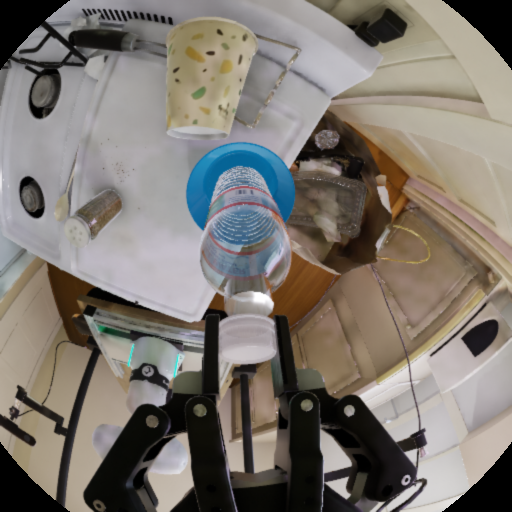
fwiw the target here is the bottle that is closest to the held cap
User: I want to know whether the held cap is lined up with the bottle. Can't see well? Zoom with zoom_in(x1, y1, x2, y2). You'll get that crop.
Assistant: zoom_in(190, 260, 300, 370)
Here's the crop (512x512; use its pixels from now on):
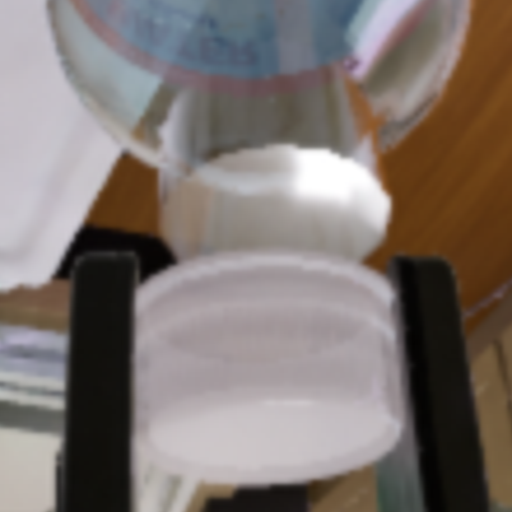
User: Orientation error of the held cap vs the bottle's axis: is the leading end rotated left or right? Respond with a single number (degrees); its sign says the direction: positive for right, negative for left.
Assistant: -1
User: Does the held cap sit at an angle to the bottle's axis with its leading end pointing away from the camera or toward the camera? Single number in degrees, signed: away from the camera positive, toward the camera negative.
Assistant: -9
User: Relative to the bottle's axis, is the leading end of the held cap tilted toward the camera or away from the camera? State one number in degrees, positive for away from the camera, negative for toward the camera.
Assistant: -9
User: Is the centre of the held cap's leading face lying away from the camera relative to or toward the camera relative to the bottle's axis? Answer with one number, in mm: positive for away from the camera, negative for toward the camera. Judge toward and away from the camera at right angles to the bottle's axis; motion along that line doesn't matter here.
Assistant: 5.3
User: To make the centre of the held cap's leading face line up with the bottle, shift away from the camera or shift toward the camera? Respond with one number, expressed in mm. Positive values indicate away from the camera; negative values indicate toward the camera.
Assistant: -5.3
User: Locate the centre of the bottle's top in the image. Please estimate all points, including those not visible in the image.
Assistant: [275, 228]
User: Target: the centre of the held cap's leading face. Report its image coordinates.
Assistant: [261, 316]
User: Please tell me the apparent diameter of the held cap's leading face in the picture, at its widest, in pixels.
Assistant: 271 px
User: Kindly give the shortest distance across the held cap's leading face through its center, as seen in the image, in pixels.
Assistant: 121 px
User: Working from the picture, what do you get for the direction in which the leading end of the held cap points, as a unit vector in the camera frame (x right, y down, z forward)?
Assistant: [-0.08, -0.70, 0.71]
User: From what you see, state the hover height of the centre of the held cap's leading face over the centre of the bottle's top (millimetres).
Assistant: 7.7 mm
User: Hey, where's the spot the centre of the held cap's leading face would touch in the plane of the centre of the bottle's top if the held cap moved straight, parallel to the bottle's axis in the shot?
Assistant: [258, 260]
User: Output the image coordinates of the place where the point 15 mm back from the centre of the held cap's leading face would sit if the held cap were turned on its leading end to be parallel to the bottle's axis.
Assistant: [267, 439]
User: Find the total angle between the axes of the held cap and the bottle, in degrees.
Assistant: 9°
